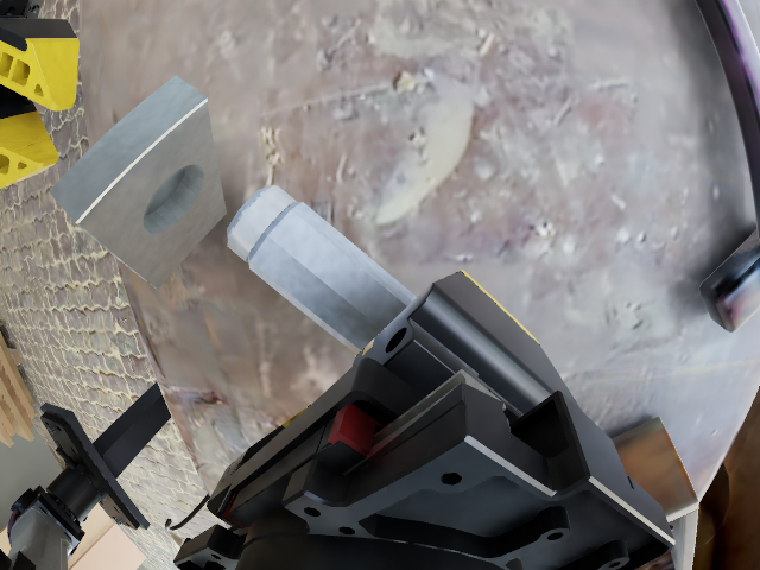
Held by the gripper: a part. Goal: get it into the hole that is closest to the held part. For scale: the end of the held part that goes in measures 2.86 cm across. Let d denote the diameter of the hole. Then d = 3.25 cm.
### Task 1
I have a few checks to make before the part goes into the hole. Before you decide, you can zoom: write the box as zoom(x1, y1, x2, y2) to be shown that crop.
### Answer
zoom(10, 0, 410, 400)
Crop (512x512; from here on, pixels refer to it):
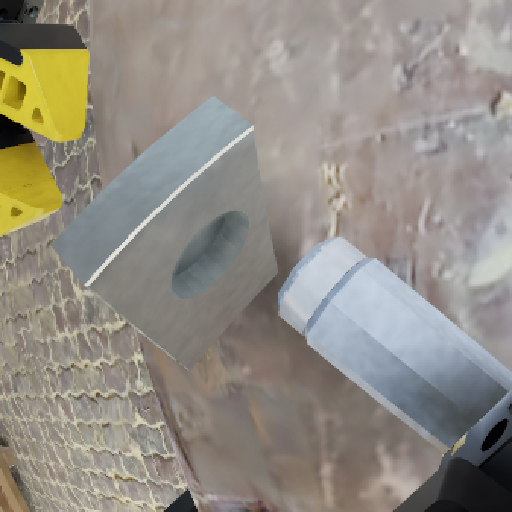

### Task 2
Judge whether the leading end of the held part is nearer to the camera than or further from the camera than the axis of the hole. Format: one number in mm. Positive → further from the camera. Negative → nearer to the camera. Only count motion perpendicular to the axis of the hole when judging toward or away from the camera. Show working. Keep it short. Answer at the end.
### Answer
Leading end at (304, 270), hole at (211, 255)
Gap along the axis ≈ 27.0 mm
Pushed straight in, it lands at (241, 217)
Its miss has a component of 1.8 px nearer to the camera
Scale that way ≈ 1.43 px/mm
Offset = 1.8 / 1.43 = 1.3 mm
So: -1.3

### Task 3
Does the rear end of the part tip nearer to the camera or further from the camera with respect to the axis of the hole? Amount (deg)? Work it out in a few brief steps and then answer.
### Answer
If it were straight, the part would be seen about 73° from end-on
It's seen about 77° from end-on
Its rear end leans 77 - 73 = 4° further from the camera, so its leading end points nearer to the camera
So: 4° further

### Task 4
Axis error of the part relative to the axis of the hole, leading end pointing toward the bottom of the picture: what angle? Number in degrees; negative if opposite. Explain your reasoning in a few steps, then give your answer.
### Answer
Leading end at (304, 270)
50 mm back along its center line: (437, 380)
If it were straight, that would be at (438, 381)
The difference has a component of 0.2 px toward the top of the picture
At about 3.5 px/mm, that's 0.2 / 3.5 = 0.1 mm
Its rear end leans asin(0.1 / 50) = 0° that way
So: 0
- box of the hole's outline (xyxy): [170, 210, 249, 299]
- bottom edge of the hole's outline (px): (178, 298)
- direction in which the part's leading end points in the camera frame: [-0.76, -0.63, -0.17]
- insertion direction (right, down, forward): [-0.77, -0.63, -0.10]
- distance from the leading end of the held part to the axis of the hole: 14.6 mm
